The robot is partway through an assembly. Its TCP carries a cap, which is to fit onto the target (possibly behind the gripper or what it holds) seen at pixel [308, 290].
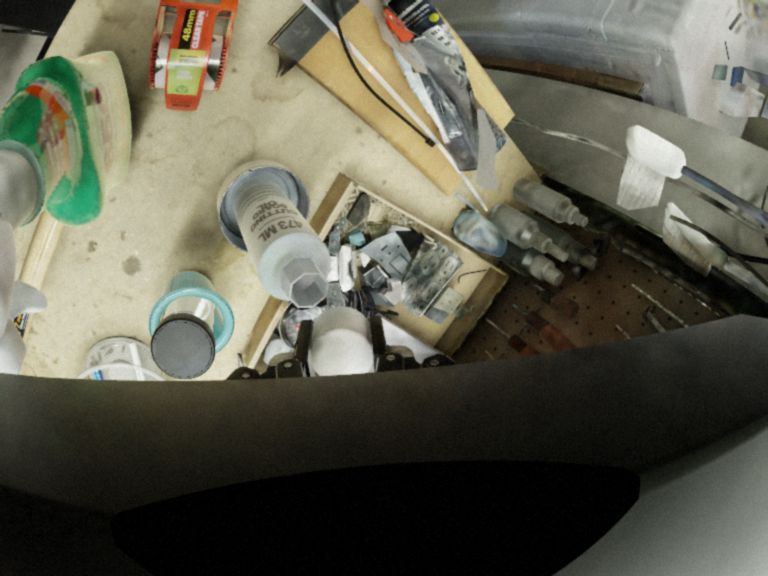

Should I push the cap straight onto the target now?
No. Swing the cap's back end 16° right and 19° to the far side, pivoting on its leading end. Move the cap 4 mm left and 7 mm to the near side. Then guide it straight on.
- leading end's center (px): [341, 332]
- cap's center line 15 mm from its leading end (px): [341, 346]
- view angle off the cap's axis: 30°
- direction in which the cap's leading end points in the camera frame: [-0.09, -0.39, 0.91]
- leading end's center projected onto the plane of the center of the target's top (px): [318, 295]
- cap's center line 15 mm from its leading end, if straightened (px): [352, 349]
